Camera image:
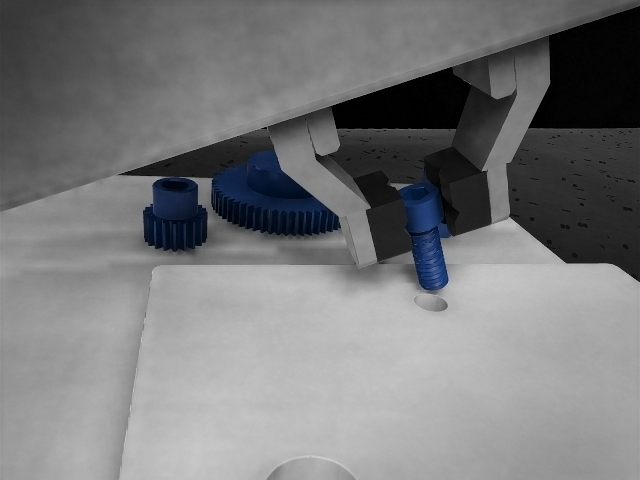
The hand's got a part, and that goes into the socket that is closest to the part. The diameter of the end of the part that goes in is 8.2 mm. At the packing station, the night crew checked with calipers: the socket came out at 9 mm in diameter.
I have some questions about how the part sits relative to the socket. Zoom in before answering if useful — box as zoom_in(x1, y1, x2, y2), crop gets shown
zoom_in(390, 180, 550, 340)
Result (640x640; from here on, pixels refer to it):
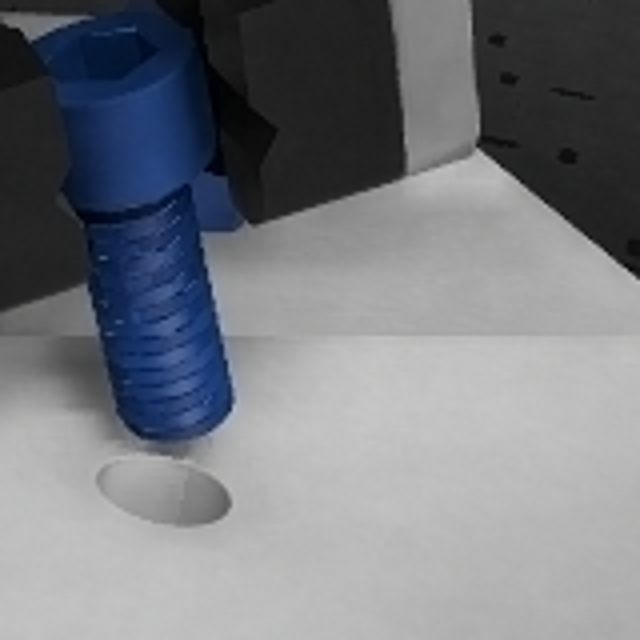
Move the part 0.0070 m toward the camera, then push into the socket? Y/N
No. Tilt the part's back end 20 degrees right and 10 degrees away from the camera, pivoting on its leading end. Then make that move, and push it straight in.
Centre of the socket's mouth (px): [164, 487]
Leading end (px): [176, 407]
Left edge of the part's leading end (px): [118, 410]
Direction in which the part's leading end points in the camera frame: [0.28, 0.84, 0.47]
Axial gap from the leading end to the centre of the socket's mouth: 0.0026 m
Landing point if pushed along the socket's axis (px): [169, 439]
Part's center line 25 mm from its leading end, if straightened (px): [246, 79]
